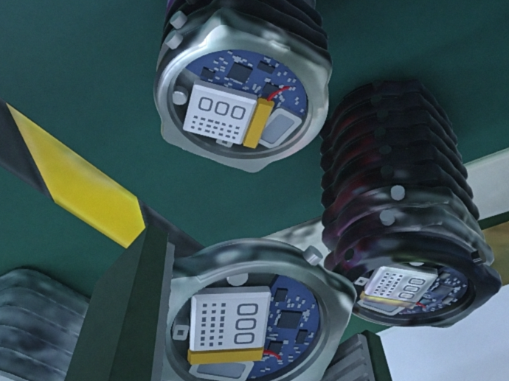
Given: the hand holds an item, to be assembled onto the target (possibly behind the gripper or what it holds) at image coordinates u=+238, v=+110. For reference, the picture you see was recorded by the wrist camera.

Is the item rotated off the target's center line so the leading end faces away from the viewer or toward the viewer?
Away

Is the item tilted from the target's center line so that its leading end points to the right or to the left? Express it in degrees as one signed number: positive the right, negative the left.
-12.3

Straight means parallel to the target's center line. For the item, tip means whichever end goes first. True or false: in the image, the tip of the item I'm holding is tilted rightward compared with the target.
False

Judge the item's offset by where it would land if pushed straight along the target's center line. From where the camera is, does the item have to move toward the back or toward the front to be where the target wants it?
front

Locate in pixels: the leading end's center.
x=243, y=309

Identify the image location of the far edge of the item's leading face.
x=240, y=371

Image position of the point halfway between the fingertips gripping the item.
x=246, y=311

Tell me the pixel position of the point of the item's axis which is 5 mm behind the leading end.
x=246, y=324

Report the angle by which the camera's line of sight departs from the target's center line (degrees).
43.2

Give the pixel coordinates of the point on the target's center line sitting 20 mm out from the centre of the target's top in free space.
x=228, y=168

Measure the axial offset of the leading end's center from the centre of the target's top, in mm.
44

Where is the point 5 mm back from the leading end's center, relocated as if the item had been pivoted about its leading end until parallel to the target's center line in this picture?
x=240, y=328

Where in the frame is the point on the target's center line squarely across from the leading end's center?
x=215, y=253

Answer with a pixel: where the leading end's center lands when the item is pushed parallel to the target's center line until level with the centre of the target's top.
x=258, y=171
